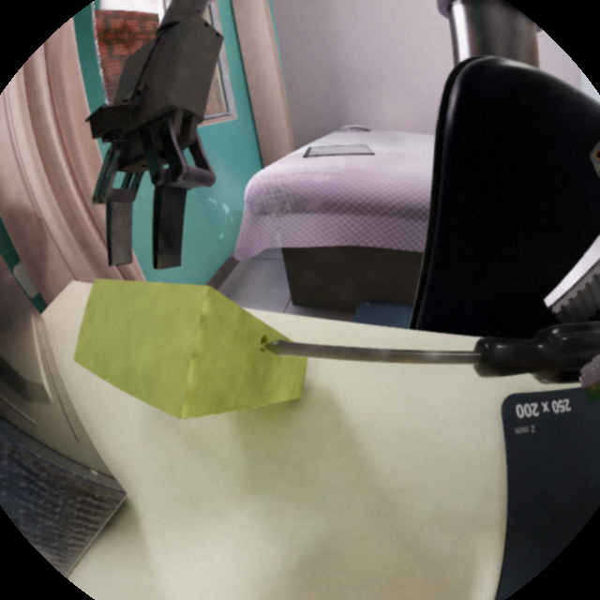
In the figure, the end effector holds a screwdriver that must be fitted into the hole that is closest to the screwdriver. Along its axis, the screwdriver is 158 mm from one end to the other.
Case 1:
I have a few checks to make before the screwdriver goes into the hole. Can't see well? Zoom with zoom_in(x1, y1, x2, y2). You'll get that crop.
zoom_in(180, 250, 350, 420)
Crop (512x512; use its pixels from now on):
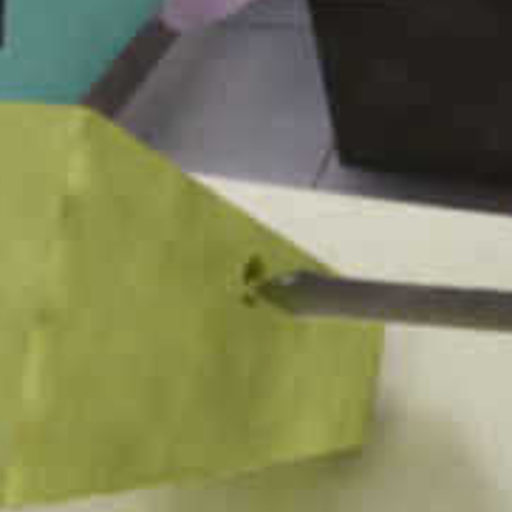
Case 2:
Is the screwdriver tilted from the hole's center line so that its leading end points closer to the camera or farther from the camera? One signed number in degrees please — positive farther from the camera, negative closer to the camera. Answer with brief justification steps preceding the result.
If it were straight, the screwdriver would be seen about 66° from end-on
It's seen about 69° from end-on
Its rear end leans 69 - 66 = 3° farther from the camera, so its leading end points closer to the camera
=> -3
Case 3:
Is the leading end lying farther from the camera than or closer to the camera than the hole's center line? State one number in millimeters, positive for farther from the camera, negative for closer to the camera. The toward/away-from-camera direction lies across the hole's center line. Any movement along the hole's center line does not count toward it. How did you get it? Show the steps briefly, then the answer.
Leading end at (229, 286), hole at (253, 281)
Gap along the axis ≈ 1.9 mm
Pushed straight in, it lands at (211, 283)
Its miss has a component of 40.8 px closer to the camera
Scale that way ≈ 4.0 px/mm
Offset = 40.8 / 4.0 = 10.2 mm
=> -10.2
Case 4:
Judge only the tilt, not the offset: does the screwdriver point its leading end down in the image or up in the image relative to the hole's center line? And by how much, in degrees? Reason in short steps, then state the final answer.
Leading end at (229, 286)
10 mm back along its center line: (333, 297)
If it were straight, that would be at (330, 301)
The difference has a component of 4.8 px up in the image
At about 11.04 px/mm, that's 4.8 / 11.04 = 0.4 mm
Its rear end leans asin(0.4 / 10) = 2° that way, so its leading end points down in the image
=> 2 degrees down
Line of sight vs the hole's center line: 68 degrees
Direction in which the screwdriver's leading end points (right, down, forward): [-0.98, -0.05, 0.20]
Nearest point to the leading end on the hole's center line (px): (269, 283)
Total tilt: 4 degrees
